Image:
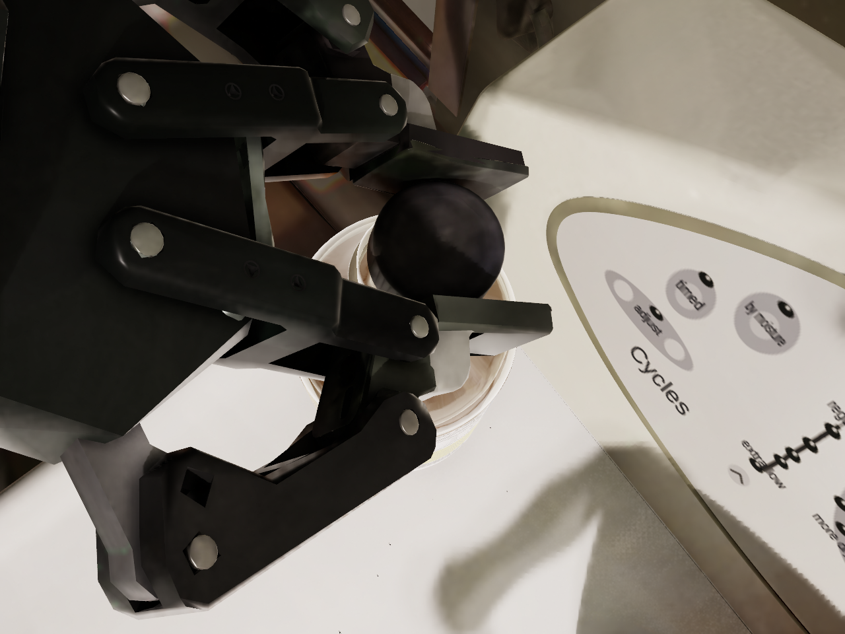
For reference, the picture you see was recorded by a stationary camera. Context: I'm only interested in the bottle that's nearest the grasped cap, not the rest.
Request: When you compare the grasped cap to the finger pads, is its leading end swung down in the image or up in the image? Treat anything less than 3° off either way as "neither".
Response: neither

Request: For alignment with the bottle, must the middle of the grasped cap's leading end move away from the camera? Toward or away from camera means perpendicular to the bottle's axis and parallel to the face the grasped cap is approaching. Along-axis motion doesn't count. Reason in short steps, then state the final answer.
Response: Leading end at (431, 257), bottle at (407, 258)
Gap along the axis ≈ 5.8 mm
Pushed straight on, it lands at (430, 265)
Its miss has a component of 4.0 px toward the camera
Scale that way ≈ 4.01 px/mm
Offset = 4.0 / 4.01 = 1.0 mm
Answer: Yes

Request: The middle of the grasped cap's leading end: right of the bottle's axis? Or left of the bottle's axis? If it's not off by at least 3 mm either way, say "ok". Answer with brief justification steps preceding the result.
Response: Leading end at (431, 257), bottle at (407, 258)
Gap along the axis ≈ 5.8 mm
Pushed straight on, it lands at (430, 265)
Its miss has a component of 23.1 px right
Scale that way ≈ 4.21 px/mm
Offset = 23.1 / 4.21 = 5.5 mm
Answer: Right

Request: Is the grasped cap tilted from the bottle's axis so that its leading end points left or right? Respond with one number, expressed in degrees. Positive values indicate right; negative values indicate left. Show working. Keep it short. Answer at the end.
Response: Leading end at (431, 257)
10 mm back along its center line: (439, 243)
If it were straight, that would be at (433, 243)
The difference has a component of 5.9 px right
At about 4.52 px/mm, that's 5.9 / 4.52 = 1.3 mm
Its back end leans asin(1.3 / 10) = 7° that way, so its leading end points left
Answer: -7

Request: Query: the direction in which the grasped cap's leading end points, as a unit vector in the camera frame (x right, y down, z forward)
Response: [-0.16, 0.24, 0.96]

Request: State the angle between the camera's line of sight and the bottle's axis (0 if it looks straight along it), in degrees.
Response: 18°

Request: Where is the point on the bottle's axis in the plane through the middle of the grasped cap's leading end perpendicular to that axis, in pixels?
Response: (408, 251)
